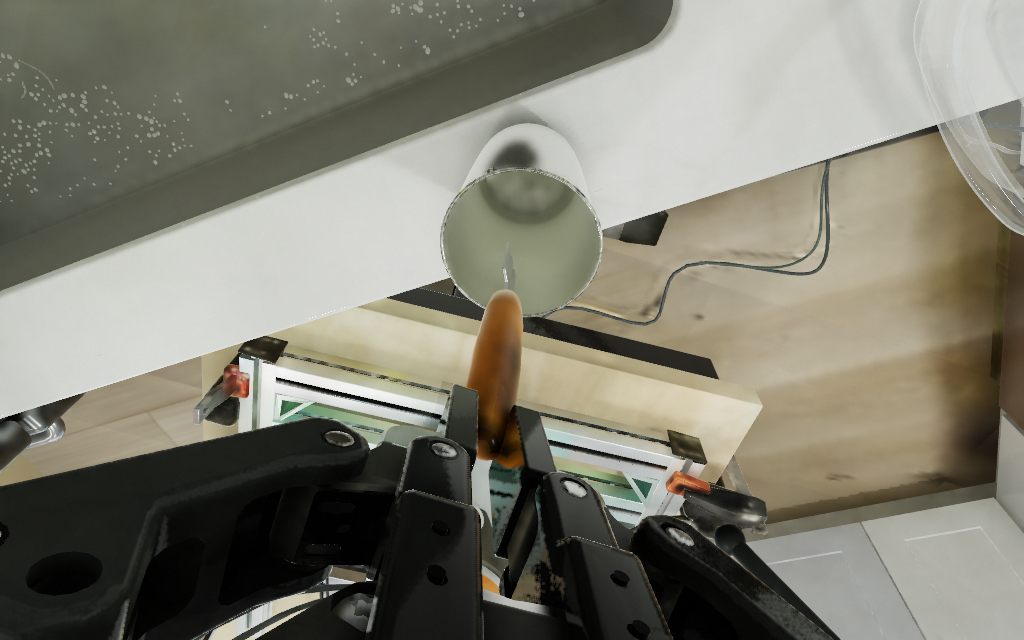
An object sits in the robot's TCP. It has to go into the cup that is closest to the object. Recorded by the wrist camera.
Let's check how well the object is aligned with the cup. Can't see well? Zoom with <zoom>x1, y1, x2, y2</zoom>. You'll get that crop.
<zoom>360, 90, 650, 380</zoom>
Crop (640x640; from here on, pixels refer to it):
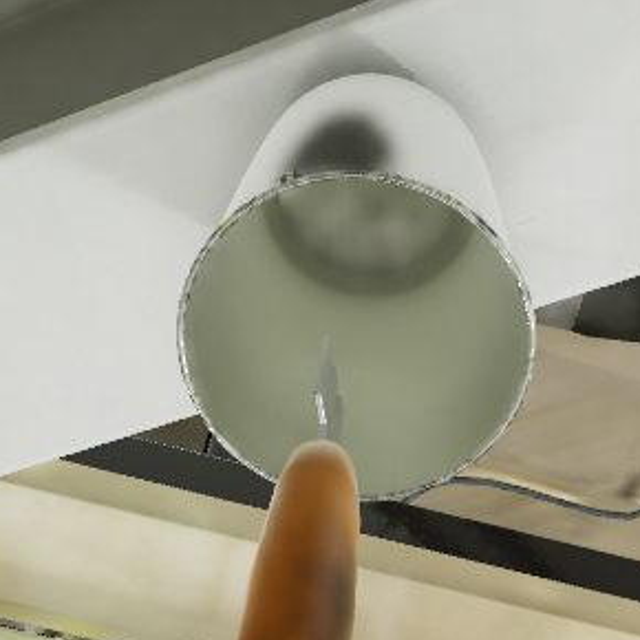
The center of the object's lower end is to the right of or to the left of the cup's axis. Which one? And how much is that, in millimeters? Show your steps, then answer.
Leading end at (334, 372), cup at (354, 349)
Gap along the axis ≈ 1.2 mm
Pushed straight in, it lands at (334, 370)
Its miss has a component of 17.9 px to the left
Scale that way ≈ 5.41 px/mm
Offset = 17.9 / 5.41 = 3.3 mm
Final answer: Left, 3.3 mm
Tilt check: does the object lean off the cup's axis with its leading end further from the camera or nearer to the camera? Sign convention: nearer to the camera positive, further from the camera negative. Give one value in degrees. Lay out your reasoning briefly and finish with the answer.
If it were straight, the object would be seen about 26° from end-on
It's seen about 25° from end-on
Its back end leans 26 - 25 = 1° nearer to the camera, so its leading end points further from the camera
Final answer: -1
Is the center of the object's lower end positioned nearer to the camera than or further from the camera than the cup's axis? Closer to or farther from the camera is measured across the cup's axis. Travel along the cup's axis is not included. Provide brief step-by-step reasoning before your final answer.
Leading end at (334, 372), cup at (354, 349)
Gap along the axis ≈ 1.2 mm
Pushed straight in, it lands at (334, 370)
Its miss has a component of 22.8 px further from the camera
Scale that way ≈ 4.93 px/mm
Offset = 22.8 / 4.93 = 4.6 mm
Final answer: Further
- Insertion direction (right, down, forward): [0.05, -0.52, 0.85]
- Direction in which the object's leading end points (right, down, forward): [0.07, -0.51, 0.85]
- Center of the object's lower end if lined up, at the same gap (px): (354, 352)
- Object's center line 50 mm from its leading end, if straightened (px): (316, 515)
